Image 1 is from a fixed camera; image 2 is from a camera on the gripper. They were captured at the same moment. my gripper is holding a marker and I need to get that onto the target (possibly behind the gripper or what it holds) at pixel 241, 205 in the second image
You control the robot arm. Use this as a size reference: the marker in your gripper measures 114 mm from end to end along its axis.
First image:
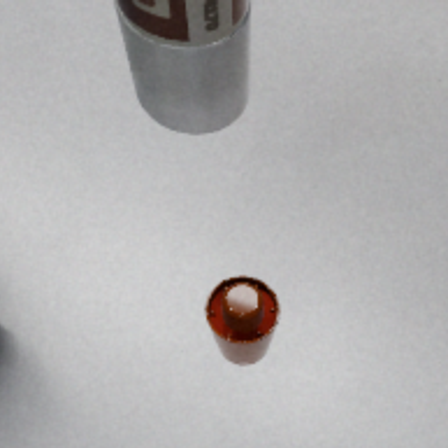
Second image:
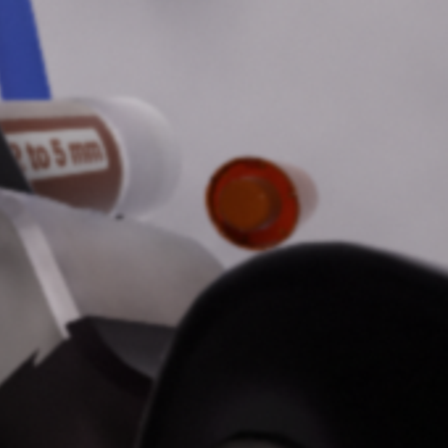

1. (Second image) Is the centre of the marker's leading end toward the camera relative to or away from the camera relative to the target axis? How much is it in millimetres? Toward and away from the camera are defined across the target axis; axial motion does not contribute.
4.7 mm toward
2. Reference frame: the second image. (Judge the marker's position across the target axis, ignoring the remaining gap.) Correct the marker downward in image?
Yes
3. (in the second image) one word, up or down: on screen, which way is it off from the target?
up
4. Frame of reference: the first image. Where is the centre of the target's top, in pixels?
[242, 299]
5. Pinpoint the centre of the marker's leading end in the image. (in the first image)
[194, 88]
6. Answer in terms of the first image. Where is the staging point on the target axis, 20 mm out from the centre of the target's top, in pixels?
[241, 258]
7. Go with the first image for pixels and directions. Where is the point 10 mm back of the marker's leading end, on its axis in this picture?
[187, 35]
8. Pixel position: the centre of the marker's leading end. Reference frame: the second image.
[123, 159]
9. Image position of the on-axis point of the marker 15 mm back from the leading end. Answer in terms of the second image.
[69, 166]
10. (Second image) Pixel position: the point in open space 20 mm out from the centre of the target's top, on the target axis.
[203, 214]
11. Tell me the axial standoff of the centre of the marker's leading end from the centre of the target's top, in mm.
56.8
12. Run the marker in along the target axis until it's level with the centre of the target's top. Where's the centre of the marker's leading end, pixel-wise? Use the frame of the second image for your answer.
[253, 148]
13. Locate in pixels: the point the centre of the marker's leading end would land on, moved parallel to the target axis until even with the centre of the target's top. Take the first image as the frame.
[214, 265]
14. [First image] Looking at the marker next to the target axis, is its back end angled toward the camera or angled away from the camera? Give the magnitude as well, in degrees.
2° toward
